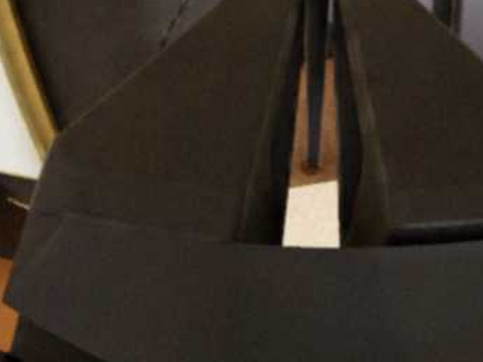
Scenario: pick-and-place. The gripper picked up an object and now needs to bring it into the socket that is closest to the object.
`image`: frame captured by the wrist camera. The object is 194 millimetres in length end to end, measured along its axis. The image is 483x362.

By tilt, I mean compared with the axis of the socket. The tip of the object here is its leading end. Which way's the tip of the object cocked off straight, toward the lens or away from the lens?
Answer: Away
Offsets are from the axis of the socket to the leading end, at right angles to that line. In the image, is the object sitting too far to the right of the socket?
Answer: Yes
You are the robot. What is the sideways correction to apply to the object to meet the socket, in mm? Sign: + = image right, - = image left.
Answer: -0.6 mm
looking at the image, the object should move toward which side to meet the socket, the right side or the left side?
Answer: the left side
